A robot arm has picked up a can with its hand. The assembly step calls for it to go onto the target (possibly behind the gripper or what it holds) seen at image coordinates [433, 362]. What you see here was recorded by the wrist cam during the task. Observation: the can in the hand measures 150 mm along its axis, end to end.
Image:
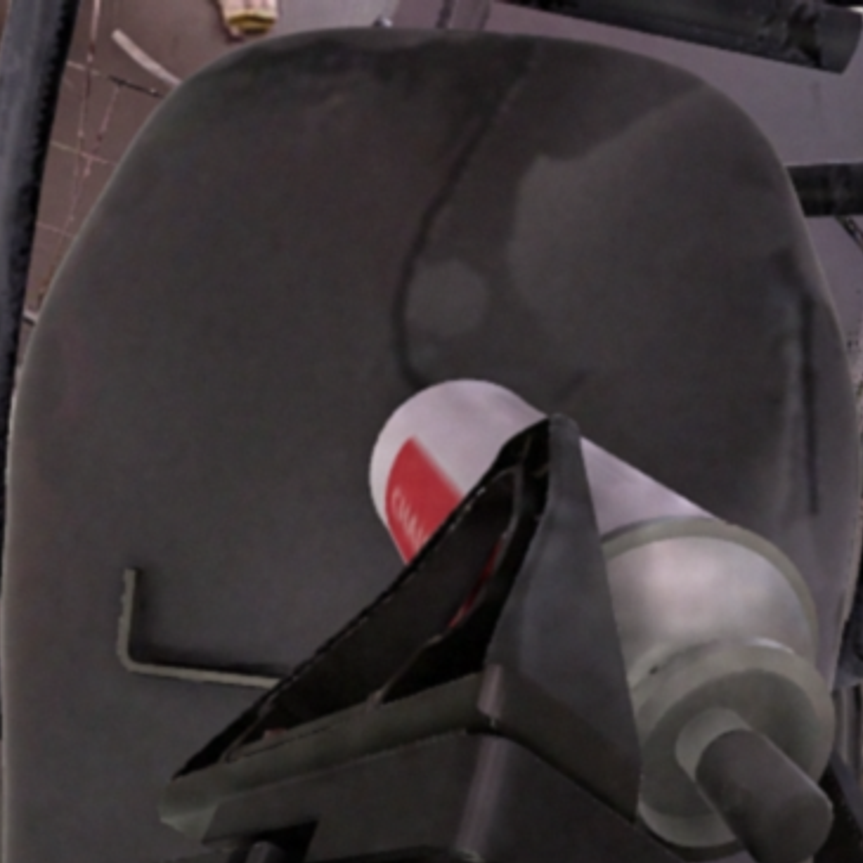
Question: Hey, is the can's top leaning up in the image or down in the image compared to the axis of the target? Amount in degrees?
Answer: down, 22°
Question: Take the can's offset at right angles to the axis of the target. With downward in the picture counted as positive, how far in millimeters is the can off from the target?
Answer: +35.8 mm
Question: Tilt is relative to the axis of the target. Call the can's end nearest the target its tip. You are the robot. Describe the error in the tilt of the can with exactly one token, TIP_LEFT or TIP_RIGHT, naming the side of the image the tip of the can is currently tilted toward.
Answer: TIP_LEFT
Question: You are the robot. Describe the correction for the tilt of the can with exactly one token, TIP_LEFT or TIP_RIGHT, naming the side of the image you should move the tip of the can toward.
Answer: TIP_RIGHT
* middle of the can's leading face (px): (461, 471)
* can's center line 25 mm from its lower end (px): (486, 497)
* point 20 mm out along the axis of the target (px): (429, 344)
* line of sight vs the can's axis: 21°
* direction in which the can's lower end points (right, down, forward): [-0.27, -0.31, 0.91]
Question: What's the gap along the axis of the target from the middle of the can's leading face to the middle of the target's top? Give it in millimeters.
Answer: Can't tell exactly when looking along the axis: roughly 7 to 33 mm. A side view would help.
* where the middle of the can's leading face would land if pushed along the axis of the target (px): (463, 478)
